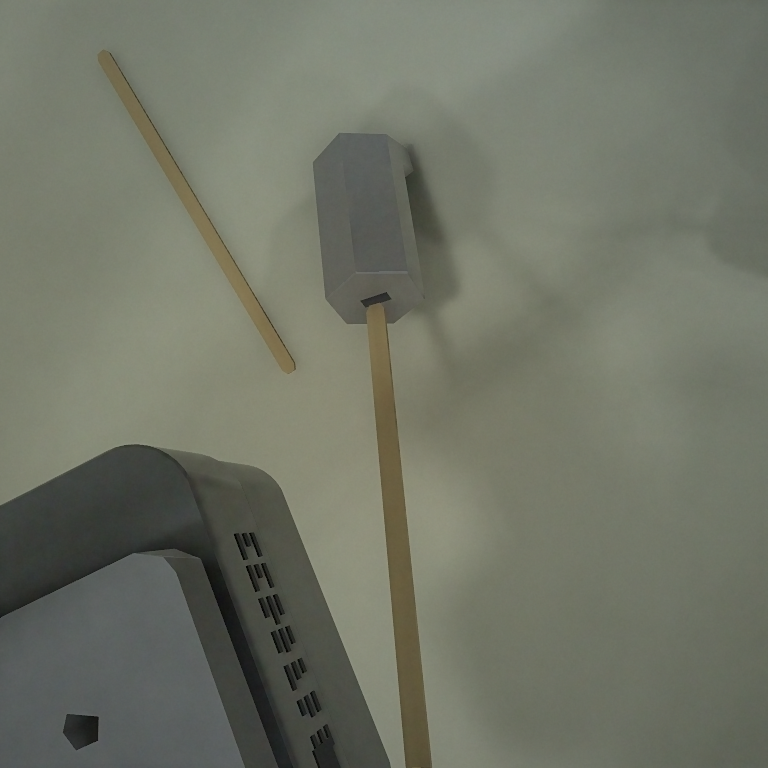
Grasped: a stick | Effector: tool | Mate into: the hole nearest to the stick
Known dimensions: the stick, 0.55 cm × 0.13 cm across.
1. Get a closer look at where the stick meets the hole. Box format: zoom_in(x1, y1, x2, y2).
zoom_in(300, 260, 430, 390)
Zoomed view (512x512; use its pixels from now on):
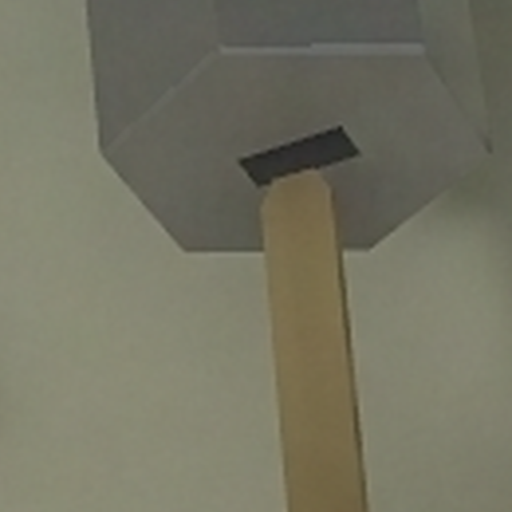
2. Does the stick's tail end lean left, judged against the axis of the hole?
Yes
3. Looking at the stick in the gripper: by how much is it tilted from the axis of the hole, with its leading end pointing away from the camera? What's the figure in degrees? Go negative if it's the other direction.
2
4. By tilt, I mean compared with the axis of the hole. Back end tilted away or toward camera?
toward
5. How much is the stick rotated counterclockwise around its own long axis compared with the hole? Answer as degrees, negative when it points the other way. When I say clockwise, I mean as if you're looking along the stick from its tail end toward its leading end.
0
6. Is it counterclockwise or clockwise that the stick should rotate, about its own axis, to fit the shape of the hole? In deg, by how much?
0 degrees
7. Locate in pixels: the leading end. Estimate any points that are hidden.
(296, 178)
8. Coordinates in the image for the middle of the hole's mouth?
(299, 157)
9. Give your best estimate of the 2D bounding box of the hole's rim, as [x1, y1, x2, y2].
[236, 126, 361, 188]
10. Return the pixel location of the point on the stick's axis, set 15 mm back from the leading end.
(312, 347)
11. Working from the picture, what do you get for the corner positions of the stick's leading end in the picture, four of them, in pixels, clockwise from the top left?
(263, 183), (322, 164), (329, 174), (270, 192)
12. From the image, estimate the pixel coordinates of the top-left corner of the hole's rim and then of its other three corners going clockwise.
(236, 160), (341, 126), (361, 154), (258, 188)
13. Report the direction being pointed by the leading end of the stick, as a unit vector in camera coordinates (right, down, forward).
[-0.08, -0.85, 0.52]
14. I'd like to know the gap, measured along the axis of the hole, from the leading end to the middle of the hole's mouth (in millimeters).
1.6
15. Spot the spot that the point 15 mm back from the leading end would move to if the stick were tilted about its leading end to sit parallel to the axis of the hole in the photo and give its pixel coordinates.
(318, 351)
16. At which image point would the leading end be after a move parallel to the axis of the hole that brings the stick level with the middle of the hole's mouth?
(294, 161)
